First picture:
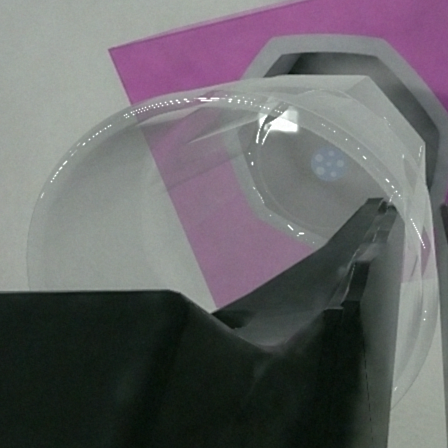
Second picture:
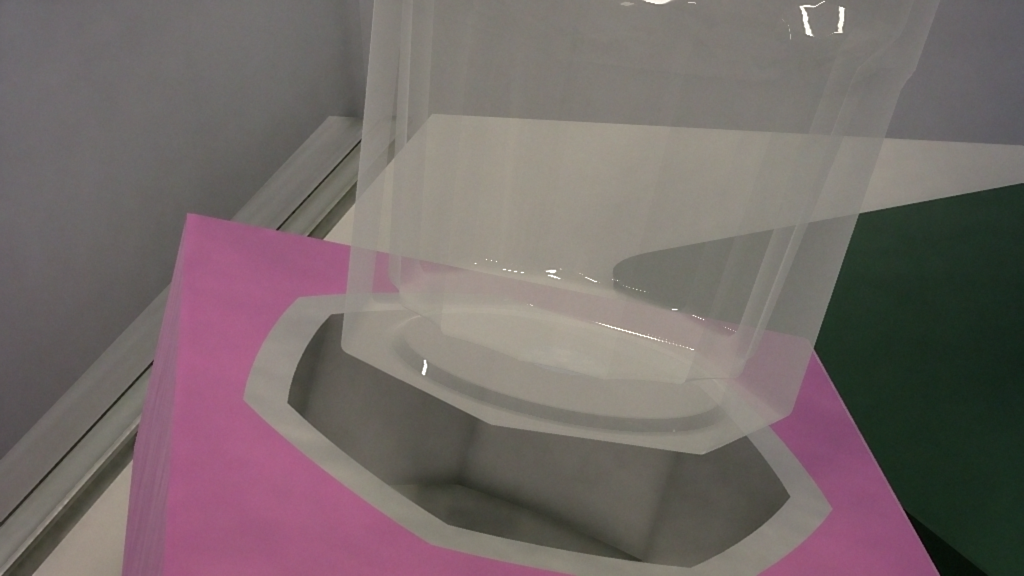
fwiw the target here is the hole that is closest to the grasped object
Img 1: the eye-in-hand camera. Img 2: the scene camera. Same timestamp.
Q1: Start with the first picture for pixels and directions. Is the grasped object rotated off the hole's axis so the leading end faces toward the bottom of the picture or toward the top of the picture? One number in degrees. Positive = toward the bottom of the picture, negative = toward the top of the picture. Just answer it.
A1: 5

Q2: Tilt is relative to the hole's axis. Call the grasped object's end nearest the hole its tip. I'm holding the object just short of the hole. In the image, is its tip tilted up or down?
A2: Down

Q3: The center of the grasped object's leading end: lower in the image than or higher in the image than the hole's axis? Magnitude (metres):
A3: 0.001 m lower

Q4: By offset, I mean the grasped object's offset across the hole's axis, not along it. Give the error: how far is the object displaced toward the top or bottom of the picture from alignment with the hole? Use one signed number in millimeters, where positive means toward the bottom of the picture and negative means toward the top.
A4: +1 mm
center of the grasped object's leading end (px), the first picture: (329,162)
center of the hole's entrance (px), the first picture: (337,150)
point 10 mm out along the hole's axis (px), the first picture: (327,161)
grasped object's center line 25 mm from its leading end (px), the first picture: (311,187)
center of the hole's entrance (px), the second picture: (538,422)
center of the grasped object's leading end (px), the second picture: (560,369)
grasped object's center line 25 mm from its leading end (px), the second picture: (596,202)
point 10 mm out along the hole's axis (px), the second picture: (556,362)
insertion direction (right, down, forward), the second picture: [-0.26, 0.89, 0.37]
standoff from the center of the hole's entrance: 0.009 m
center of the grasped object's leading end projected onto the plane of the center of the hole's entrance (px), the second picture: (544,423)
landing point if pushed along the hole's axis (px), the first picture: (338,153)

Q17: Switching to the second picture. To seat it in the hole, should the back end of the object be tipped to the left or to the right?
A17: right

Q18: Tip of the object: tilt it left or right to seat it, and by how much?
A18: Left by 5°
